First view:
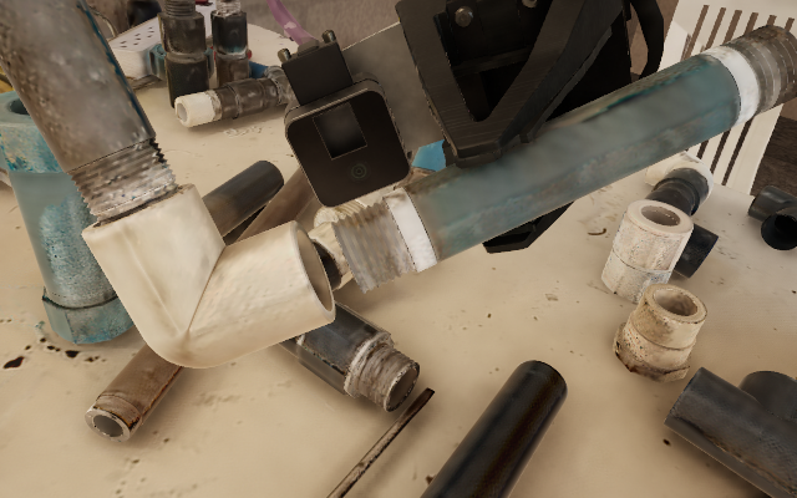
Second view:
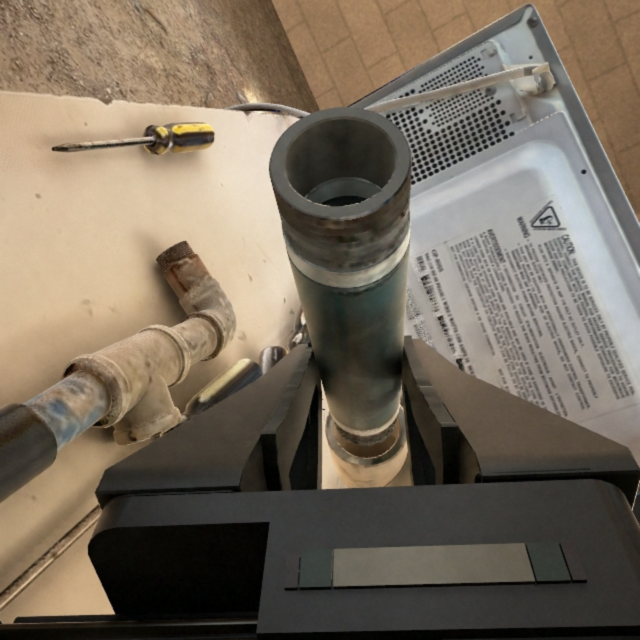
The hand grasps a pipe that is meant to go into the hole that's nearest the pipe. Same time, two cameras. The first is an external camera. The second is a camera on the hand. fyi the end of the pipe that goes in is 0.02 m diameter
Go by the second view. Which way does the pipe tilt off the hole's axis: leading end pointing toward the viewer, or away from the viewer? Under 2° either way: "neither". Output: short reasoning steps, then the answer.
If it were straight, the pipe would be seen about 23° from end-on
It's seen about 17° from end-on
Its back end leans 23 - 17 = 6° toward the viewer, so its leading end points away from the viewer
Final answer: Away
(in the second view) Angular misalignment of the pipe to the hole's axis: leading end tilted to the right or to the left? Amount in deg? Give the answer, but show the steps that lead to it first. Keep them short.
Leading end at (365, 415)
50 mm back along its center line: (359, 354)
If it were straight, that would be at (356, 336)
The difference has a component of 1.0 px to the right
At about 4.07 px/mm, that's 1.0 / 4.07 = 0.2 mm
Its back end leans asin(0.2 / 50) = 0° that way
Final answer: 0°
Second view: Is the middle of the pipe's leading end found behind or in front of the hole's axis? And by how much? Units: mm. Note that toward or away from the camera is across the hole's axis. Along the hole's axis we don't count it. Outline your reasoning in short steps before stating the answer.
The second view: leading end at (365, 415), hole at (366, 426)
The first view: leading end at (347, 258), hole at (315, 270)
Let g be the gap along the axis, d the offset away from the second view's camera, and s the offset to the right in the second view
s ≈ 0.0 mm
In the second view it looks 3.3 mm out along the axis: 0.37 g + 0.93 d = 3.3
In the first view it looks 8.5 mm out along the axis: 0.98 g - 0.16 d - 0.11 s = 8.5
Solving: g = 8.7 mm, d = 0.1 mm
Final answer: 0.1 mm behind
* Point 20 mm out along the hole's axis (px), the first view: (389, 242)
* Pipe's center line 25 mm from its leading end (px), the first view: (437, 217)
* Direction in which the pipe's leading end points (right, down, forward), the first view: [-0.91, 0.41, -0.03]
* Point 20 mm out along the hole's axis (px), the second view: (363, 401)
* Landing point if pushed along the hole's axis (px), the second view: (366, 426)
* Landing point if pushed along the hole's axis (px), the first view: (315, 270)
